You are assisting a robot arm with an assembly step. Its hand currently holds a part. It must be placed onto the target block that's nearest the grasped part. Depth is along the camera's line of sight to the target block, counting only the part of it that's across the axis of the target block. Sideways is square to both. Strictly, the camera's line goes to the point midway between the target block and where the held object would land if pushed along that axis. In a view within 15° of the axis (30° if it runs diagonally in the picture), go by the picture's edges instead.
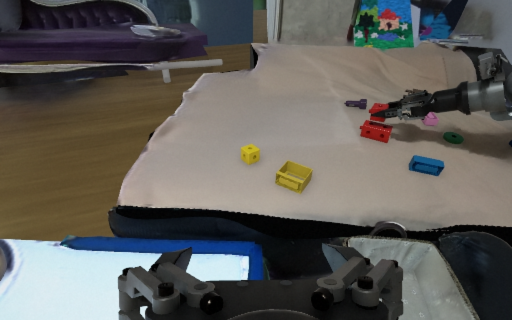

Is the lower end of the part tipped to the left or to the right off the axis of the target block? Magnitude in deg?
6° right
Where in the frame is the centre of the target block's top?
(377, 125)
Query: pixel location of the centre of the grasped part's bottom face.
(378, 118)
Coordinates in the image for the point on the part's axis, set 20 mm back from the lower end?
(379, 111)
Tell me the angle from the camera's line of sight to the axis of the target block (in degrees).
64
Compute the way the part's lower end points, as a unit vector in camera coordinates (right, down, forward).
[0.08, 0.84, 0.53]
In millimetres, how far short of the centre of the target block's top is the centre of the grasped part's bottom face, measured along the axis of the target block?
Hard to tell at this size: about 0 to 81 mm. A closer look would settle it.
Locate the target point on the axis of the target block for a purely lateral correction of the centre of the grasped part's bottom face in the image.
(379, 119)
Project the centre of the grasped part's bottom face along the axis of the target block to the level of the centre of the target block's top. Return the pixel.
(376, 125)
